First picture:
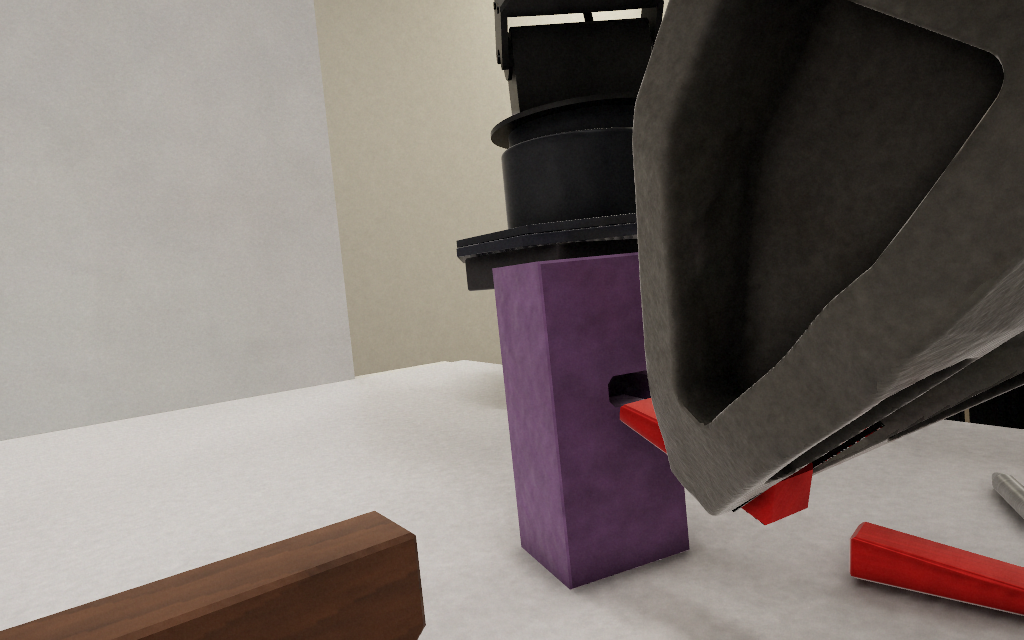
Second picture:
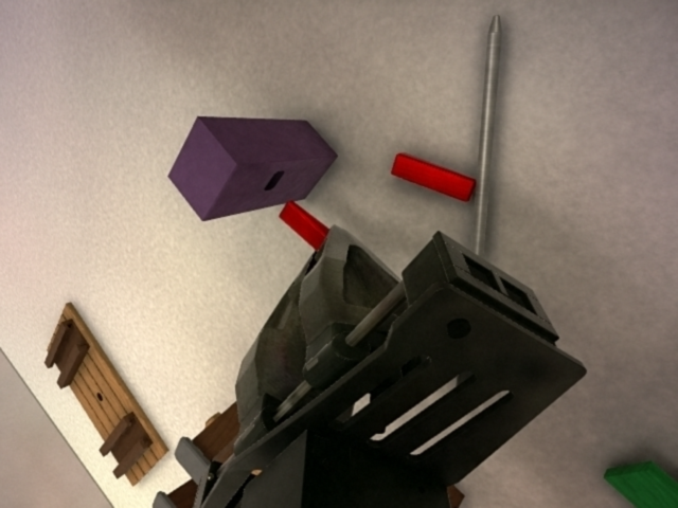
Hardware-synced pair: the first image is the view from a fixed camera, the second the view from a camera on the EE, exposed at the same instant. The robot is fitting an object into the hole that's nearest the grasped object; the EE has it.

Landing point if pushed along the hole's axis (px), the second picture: [269, 190]
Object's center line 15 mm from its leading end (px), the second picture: [306, 226]
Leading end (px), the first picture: [636, 407]

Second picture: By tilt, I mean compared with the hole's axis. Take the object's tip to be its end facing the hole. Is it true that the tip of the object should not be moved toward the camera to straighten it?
Yes

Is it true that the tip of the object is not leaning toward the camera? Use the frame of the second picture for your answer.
No
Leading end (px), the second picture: [283, 207]

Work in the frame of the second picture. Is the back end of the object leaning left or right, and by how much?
Right, 11°

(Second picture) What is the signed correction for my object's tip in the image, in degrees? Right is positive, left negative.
11°
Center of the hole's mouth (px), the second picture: [274, 180]
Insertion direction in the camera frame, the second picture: [-0.63, -0.75, 0.19]

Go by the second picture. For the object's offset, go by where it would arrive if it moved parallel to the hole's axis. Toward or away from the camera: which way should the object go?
Toward the camera
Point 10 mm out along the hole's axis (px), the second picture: [286, 195]

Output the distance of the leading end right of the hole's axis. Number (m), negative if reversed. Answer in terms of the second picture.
-0.005

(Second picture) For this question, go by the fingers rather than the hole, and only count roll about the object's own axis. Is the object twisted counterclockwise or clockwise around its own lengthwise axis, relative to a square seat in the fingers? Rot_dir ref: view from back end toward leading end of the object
Counterclockwise
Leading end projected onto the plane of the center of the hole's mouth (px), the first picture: [608, 400]
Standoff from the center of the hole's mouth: 0.012 m
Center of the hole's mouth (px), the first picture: [631, 388]
